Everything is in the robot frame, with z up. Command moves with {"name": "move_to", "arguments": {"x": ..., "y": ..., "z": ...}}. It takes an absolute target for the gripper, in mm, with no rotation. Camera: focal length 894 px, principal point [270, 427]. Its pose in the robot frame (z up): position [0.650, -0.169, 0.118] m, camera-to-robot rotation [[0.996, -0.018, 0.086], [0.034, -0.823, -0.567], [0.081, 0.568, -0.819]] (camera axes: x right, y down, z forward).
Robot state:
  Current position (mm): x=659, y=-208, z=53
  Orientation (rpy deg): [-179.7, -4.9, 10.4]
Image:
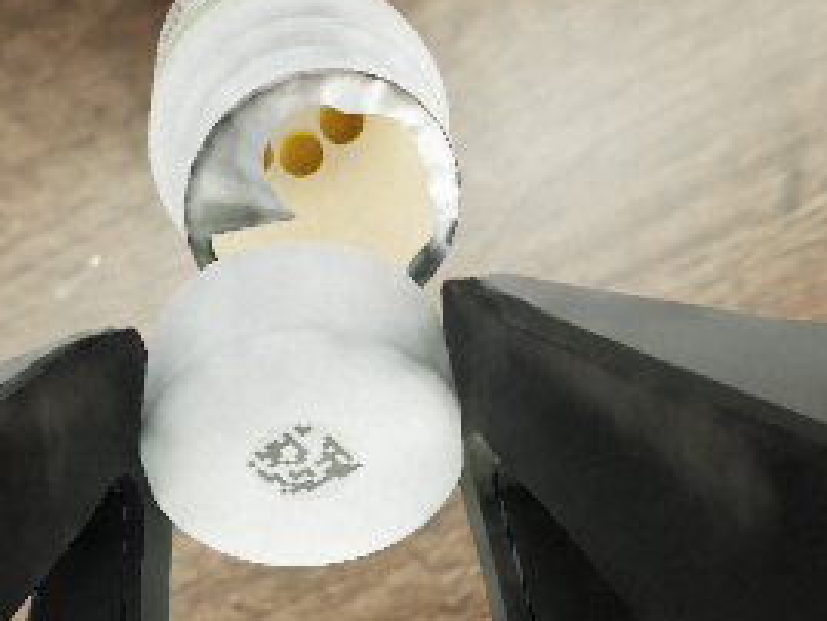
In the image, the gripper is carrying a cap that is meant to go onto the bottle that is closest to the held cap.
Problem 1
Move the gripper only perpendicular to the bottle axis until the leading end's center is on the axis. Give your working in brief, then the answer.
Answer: Now at x=659, y=-208, z=53
Move by x=2, y=13, z=0
x: 659 + 2 = 661
y: -208 + 13 = -195
z: 53 + 0 = 53
So: {"name": "move_to", "arguments": {"x": 661, "y": -195, "z": 53}}

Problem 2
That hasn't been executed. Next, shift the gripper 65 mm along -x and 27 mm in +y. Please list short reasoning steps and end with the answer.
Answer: Now at x=659, y=-208, z=53
Move by x=-65, y=27, z=0
x: 659 - 65 = 594
y: -208 + 27 = -181
z: 53 + 0 = 53
So: {"name": "move_to", "arguments": {"x": 594, "y": -181, "z": 53}}
